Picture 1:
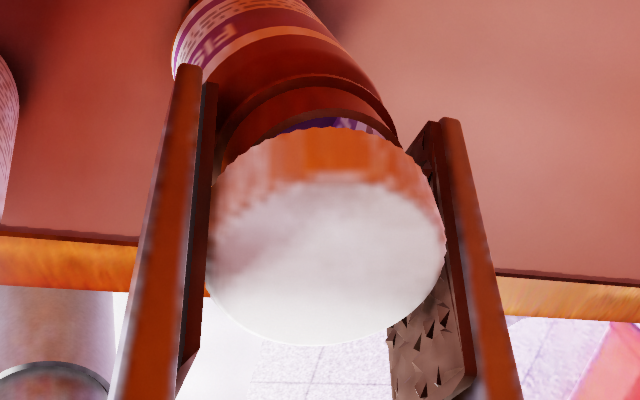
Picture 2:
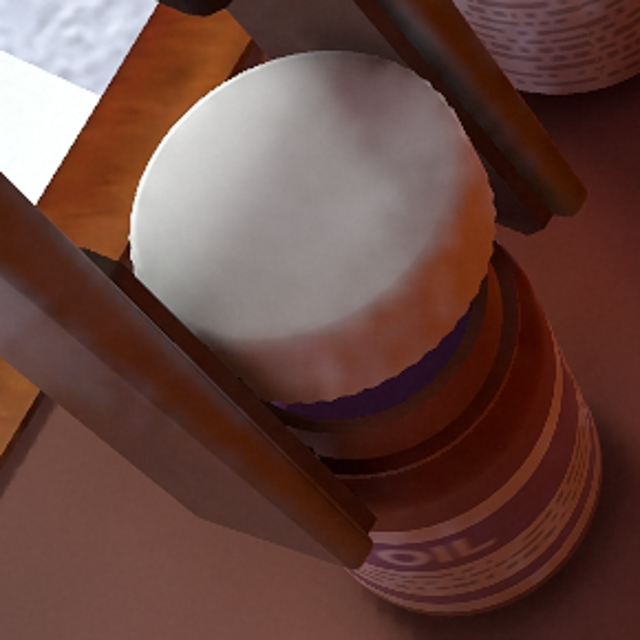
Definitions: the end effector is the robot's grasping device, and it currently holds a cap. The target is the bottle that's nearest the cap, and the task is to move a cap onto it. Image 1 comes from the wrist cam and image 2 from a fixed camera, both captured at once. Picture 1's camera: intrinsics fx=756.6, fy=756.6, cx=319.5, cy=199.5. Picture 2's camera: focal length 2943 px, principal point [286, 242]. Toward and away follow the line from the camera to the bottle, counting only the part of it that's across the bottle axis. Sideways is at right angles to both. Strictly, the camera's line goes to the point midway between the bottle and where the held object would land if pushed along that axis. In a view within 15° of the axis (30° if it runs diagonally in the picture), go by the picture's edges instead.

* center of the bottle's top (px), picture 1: [321, 193]
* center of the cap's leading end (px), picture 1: [318, 222]
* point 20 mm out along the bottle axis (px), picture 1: [358, 261]
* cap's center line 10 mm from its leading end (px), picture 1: [326, 266]
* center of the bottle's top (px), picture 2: [343, 294]
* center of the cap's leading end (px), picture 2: [326, 248]
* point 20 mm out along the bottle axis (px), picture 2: [300, 225]
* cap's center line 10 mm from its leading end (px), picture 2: [294, 197]
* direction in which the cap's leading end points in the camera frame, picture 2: [0.34, 0.52, 0.79]
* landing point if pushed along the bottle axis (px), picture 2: [341, 272]
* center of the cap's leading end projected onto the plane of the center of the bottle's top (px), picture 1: [308, 200]
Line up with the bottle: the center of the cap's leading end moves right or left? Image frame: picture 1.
right
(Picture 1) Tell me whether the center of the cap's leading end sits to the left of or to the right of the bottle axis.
left
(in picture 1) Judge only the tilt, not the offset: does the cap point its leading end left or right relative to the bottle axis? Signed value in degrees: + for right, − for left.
12
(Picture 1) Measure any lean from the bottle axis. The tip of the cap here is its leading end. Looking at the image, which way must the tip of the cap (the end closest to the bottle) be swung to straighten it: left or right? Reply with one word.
left
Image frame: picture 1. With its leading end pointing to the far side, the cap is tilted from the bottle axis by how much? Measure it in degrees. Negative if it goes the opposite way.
-5
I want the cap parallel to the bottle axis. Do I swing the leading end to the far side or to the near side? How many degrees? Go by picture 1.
far side, 5°
